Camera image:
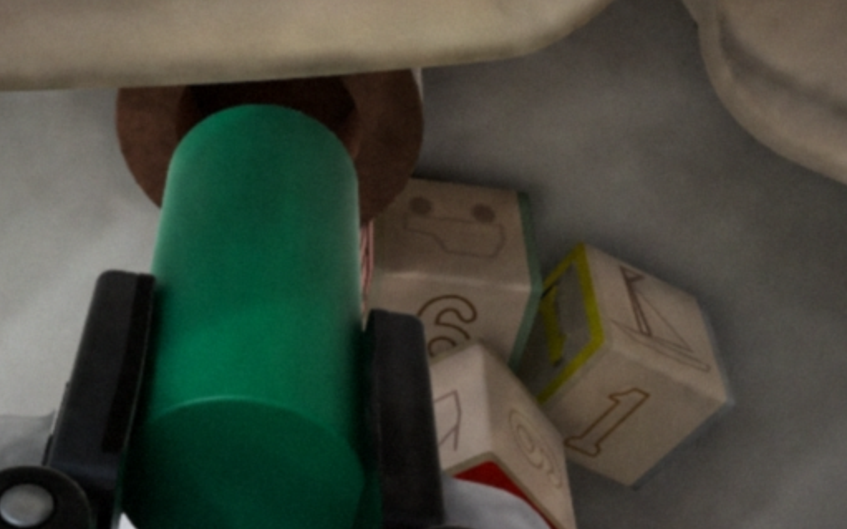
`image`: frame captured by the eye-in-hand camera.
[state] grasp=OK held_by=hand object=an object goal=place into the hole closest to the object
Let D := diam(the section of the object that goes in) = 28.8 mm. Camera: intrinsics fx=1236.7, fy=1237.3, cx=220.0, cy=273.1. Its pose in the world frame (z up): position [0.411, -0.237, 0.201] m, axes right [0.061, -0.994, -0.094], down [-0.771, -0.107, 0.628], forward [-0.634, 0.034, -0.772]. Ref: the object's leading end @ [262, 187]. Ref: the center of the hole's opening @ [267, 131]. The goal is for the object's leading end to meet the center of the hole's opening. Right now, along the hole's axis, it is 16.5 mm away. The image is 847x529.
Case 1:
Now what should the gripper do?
Shift the object 0.8 mm farther from the camera. Then slide it straight in.
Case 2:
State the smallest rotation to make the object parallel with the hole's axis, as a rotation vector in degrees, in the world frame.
[-1, -2, 0]
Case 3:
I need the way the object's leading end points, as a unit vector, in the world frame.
[-0.03, 0.02, -1.00]
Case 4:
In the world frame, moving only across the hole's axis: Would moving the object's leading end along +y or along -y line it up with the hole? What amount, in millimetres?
+y, 0.2 mm
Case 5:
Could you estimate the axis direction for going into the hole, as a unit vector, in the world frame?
[0.00, 0.00, -1.00]
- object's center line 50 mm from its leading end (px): [243, 424]
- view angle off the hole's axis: 33 degrees
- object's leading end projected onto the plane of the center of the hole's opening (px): [269, 127]
